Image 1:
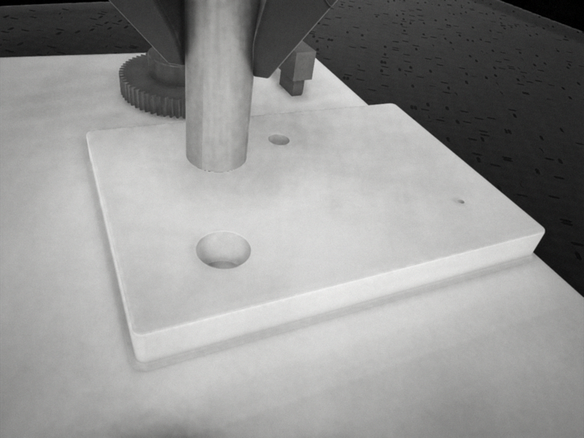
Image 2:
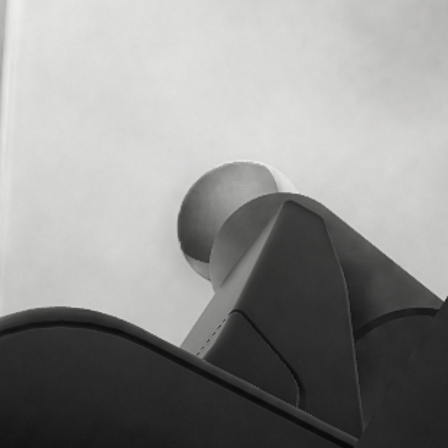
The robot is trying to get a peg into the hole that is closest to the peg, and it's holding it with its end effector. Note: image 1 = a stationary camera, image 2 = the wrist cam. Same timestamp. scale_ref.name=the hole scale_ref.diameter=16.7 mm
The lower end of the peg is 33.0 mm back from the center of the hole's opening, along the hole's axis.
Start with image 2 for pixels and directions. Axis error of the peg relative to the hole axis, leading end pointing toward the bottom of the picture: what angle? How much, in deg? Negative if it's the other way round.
-1
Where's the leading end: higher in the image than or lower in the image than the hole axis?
Higher
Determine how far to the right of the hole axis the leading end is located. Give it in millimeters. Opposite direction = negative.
-2.4
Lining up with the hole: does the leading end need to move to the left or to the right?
Right
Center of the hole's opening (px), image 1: (223, 248)
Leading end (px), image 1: (216, 156)
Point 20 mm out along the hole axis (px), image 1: (226, 197)
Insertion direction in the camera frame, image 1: [-0.13, 0.77, 0.63]
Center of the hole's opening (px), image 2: (241, 224)
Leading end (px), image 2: (279, 262)
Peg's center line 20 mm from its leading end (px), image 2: (324, 310)
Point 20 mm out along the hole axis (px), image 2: (275, 257)
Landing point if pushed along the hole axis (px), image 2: (222, 207)
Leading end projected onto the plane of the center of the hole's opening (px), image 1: (213, 245)
